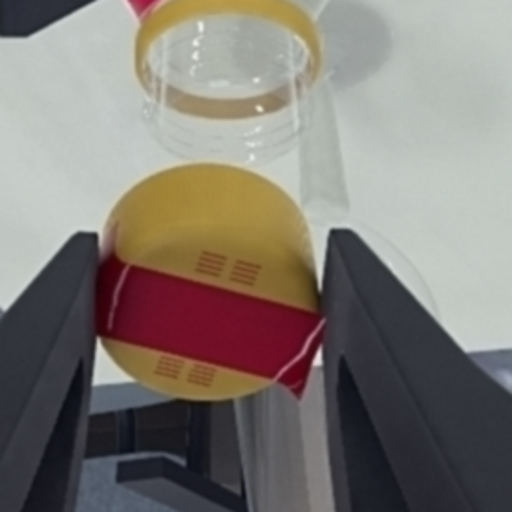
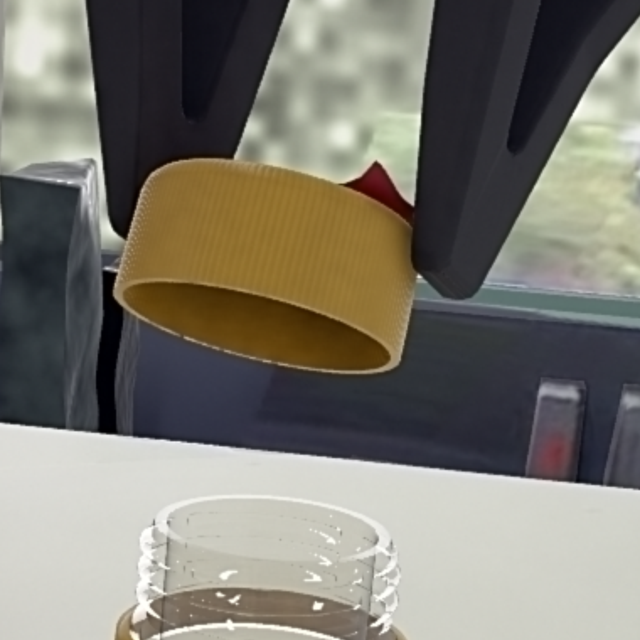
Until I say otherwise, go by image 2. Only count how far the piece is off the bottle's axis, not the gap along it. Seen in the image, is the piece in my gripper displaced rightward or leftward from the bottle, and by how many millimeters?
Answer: Leftward, 3.2 mm

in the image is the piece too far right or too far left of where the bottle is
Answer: too far left

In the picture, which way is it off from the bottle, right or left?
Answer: left

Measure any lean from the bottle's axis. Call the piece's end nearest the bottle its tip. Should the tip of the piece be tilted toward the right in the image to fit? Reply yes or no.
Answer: yes

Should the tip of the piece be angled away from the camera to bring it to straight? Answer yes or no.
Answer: yes

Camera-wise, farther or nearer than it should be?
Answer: Farther
